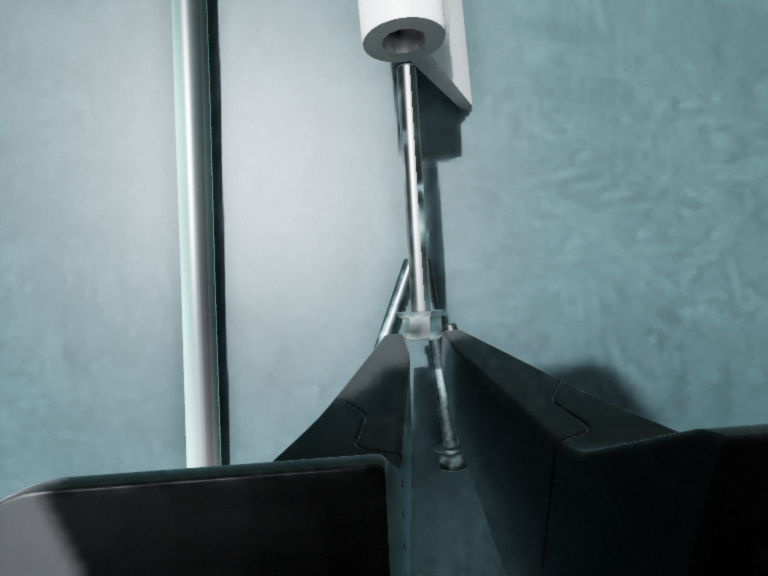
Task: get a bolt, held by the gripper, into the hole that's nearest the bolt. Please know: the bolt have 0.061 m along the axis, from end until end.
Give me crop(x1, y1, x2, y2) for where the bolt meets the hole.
crop(300, 20, 490, 210)
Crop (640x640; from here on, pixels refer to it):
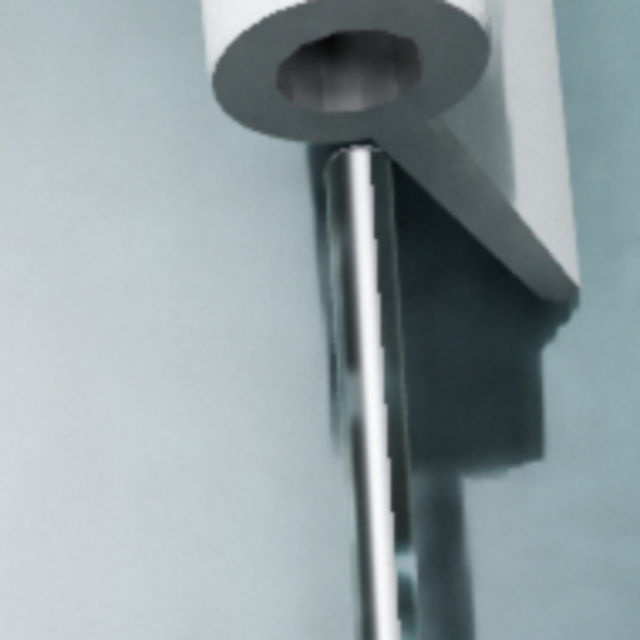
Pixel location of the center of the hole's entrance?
(350, 72)
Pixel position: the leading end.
(357, 158)
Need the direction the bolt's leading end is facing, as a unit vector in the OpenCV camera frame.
[-0.06, -1.00, 0.03]
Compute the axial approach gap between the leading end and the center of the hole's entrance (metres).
0.004 m
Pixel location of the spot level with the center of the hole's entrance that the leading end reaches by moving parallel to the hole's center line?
(351, 98)
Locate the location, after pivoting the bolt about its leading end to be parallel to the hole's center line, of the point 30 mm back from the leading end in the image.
(399, 607)
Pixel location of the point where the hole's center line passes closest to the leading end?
(356, 134)
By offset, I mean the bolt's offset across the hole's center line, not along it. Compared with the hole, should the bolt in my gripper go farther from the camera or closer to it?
It should go closer to the camera.
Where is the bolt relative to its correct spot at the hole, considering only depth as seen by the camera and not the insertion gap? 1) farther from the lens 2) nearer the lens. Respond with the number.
1
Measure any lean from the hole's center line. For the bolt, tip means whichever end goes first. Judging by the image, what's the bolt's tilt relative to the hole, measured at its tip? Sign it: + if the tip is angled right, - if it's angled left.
2°
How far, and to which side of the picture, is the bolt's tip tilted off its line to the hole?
2° to the right
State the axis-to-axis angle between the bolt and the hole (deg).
2°
